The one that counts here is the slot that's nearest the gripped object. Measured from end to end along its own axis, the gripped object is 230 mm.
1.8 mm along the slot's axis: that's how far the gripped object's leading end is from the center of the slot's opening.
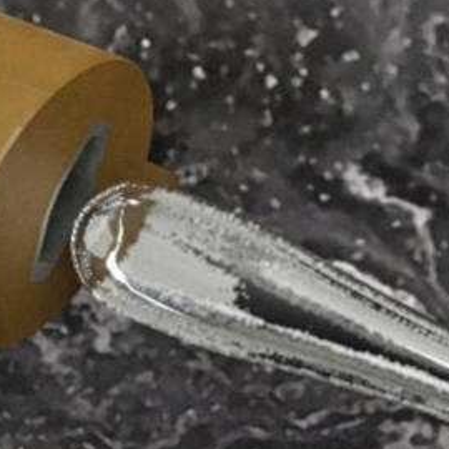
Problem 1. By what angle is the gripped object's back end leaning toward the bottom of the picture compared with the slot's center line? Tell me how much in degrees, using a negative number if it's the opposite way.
1
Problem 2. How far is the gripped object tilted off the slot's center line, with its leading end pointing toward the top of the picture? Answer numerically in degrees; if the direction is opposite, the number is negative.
1
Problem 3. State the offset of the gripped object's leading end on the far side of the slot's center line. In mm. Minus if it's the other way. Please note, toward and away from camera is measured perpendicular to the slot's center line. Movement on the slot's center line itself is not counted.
1.8
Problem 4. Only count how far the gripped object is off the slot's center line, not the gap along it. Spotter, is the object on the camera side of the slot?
No
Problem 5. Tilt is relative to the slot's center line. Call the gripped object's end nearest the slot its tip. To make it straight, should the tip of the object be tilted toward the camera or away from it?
The tip should be tilted 5° toward the camera.
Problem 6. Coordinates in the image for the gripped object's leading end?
[78, 221]
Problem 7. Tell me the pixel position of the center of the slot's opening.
[71, 200]
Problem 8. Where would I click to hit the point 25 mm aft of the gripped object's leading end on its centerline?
[221, 279]
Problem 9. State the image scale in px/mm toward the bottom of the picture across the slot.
6.8
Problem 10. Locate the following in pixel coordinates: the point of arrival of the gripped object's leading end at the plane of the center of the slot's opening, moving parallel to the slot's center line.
[68, 217]
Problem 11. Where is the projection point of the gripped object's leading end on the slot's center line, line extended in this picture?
[81, 204]
